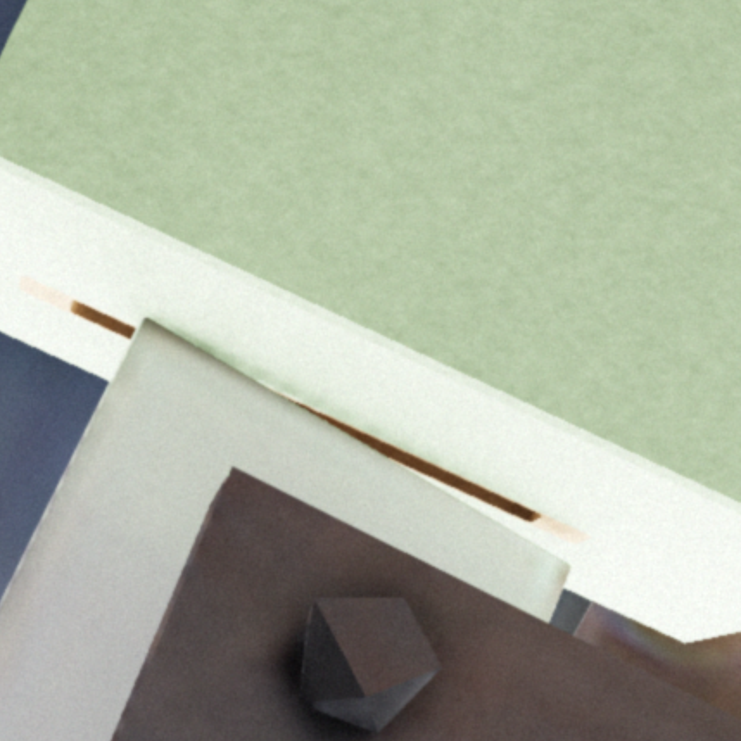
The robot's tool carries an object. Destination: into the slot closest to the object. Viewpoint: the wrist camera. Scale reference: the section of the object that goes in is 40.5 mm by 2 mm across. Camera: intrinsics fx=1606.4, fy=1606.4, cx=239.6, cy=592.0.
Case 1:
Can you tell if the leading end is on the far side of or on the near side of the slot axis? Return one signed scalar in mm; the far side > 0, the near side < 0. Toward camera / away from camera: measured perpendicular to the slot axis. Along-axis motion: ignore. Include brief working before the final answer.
Leading end at [364, 438], slot at [307, 414]
Gap along the axis ≈ 0.8 mm
Pushed straight in, it lands at [368, 429]
Its miss has a component of 9.0 px to the near side
Scale that way ≈ 3.71 px/mm
Offset = 9.0 / 3.71 = 2.4 mm
Answer: -2.4
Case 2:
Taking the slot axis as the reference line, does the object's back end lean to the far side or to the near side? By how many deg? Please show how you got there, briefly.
If it were straight, the object would be seen about 73° from end-on
It's seen about 70° from end-on
Its back end leans 73 - 70 = 3° to the near side, so its leading end points to the far side
Answer: Near side, 3°
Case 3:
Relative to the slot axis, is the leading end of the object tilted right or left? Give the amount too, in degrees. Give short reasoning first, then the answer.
Leading end at [364, 438]
10 mm back along its center line: [316, 548]
If it were straight, that would be at [318, 551]
The difference has a component of 2.8 px left
At about 12.73 px/mm, that's 2.8 / 12.73 = 0.2 mm
Its back end leans asin(0.2 / 10) = 1° that way, so its leading end points right
Answer: Right, 1°
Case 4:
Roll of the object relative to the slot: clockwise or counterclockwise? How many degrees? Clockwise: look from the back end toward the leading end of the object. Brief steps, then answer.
Across its leading end, its midline runs from [142, 317] to [573, 551]
Matched to the slot, that would run from [137, 326] to [585, 546]
So it's rolled about 6° clockwise
Answer: Clockwise, 6°
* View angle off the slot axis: 73°
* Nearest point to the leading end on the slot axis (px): [304, 422]
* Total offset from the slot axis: 5.5 mm
